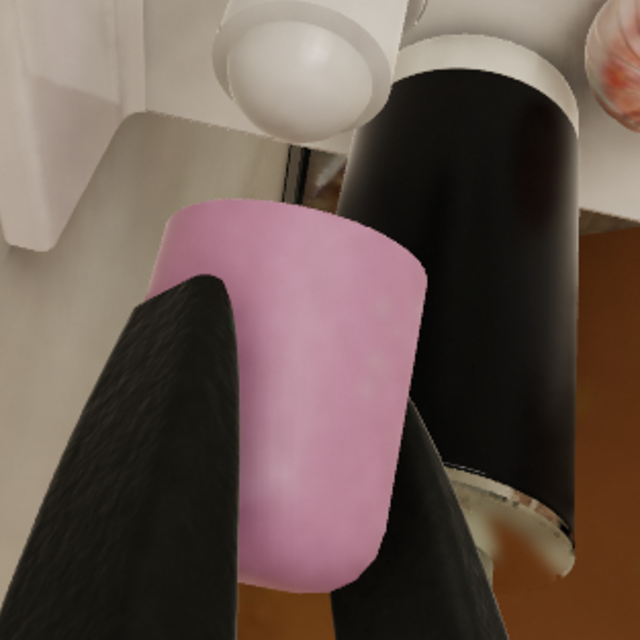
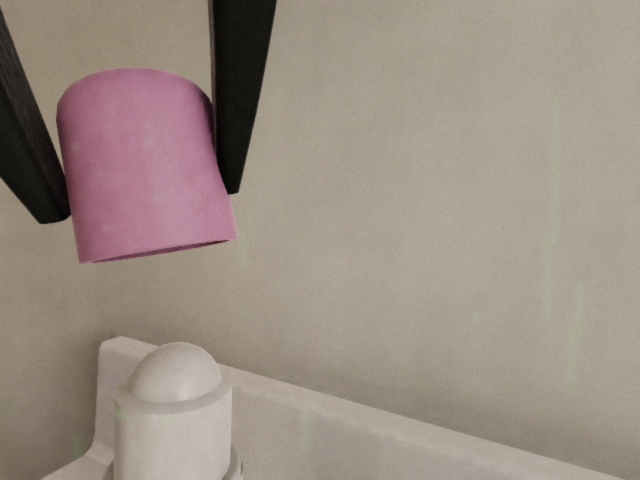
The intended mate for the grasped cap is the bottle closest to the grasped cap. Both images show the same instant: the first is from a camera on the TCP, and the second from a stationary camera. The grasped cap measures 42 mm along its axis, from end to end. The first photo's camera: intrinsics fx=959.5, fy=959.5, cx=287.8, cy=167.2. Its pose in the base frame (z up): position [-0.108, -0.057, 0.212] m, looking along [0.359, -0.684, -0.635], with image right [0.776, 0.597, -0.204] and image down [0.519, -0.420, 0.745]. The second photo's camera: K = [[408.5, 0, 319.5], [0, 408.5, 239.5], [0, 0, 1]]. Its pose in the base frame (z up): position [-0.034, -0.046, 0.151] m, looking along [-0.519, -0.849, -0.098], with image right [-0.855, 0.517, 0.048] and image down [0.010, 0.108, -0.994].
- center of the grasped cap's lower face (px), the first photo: (295, 258)
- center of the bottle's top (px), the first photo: (286, 121)
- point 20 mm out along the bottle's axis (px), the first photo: (258, 219)
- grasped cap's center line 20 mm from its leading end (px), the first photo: (263, 399)
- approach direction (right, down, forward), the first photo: [0.20, -0.74, 0.64]
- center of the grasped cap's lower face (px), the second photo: (164, 251)
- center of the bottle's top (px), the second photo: (176, 345)
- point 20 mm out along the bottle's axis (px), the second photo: (177, 272)
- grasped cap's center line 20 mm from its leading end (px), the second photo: (150, 171)
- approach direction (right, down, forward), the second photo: [-0.05, 0.99, 0.10]
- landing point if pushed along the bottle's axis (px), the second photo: (162, 355)
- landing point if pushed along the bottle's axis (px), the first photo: (329, 120)

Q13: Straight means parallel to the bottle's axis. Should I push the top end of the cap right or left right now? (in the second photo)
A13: Right

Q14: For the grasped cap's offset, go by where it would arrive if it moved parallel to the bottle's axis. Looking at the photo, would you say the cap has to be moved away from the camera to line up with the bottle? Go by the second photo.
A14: Yes

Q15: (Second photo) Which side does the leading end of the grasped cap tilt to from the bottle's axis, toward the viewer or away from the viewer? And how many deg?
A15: 10 degrees toward

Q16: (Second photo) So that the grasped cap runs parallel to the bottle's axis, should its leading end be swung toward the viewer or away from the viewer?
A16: away
